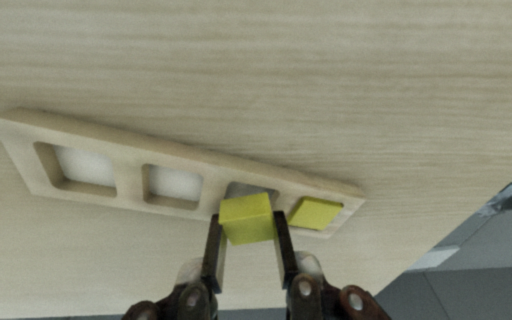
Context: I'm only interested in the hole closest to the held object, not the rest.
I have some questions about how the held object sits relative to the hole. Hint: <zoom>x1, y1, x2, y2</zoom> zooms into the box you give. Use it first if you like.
<zoom>190, 130, 310, 250</zoom>
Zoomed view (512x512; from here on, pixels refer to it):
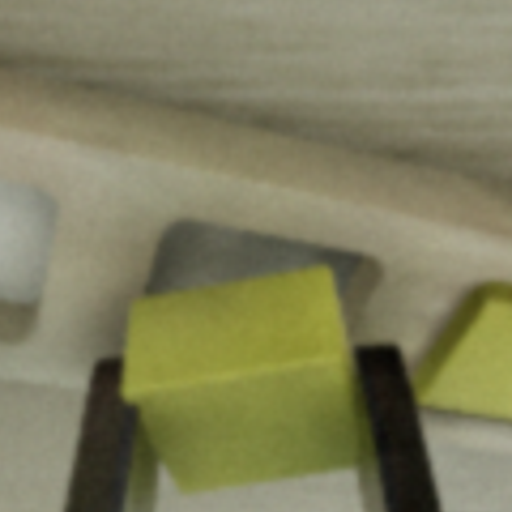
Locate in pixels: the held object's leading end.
(250,338)
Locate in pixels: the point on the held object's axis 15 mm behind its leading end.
(253,424)
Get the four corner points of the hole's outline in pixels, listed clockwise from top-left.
(167,214), (392,260), (315,395), (121,364)
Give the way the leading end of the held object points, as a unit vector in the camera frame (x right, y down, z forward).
[-0.06, -0.63, 0.78]
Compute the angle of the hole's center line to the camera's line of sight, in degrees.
50°
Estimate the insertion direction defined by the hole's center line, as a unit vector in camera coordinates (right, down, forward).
[-0.04, -0.59, 0.81]
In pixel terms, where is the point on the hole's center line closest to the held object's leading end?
(250,330)
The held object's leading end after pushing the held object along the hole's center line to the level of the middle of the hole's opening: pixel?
(250,322)
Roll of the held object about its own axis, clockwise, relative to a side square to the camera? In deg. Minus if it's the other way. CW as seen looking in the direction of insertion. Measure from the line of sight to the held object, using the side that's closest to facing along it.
-11
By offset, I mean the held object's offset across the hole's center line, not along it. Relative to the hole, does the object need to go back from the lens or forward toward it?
Forward toward the lens, 2 mm.
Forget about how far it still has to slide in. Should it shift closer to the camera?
Yes
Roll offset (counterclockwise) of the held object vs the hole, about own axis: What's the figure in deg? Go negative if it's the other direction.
29
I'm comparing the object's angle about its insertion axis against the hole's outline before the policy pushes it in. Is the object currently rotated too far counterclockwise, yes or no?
Yes.
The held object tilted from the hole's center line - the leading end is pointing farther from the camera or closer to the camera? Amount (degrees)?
closer, 3°
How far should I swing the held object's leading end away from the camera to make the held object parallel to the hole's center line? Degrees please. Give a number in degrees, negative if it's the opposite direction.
3
